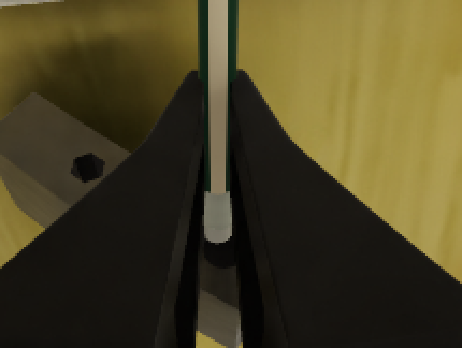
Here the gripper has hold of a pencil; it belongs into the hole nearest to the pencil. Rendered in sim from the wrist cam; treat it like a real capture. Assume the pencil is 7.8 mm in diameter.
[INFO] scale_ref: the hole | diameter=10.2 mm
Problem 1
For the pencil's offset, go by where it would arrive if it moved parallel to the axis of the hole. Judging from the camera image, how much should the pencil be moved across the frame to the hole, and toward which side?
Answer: 1.5 mm toward the right
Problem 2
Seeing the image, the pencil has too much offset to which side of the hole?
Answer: The left
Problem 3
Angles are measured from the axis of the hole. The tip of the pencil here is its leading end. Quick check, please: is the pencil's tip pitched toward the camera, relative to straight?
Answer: Yes
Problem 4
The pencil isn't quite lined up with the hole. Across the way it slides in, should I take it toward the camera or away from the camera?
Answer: toward
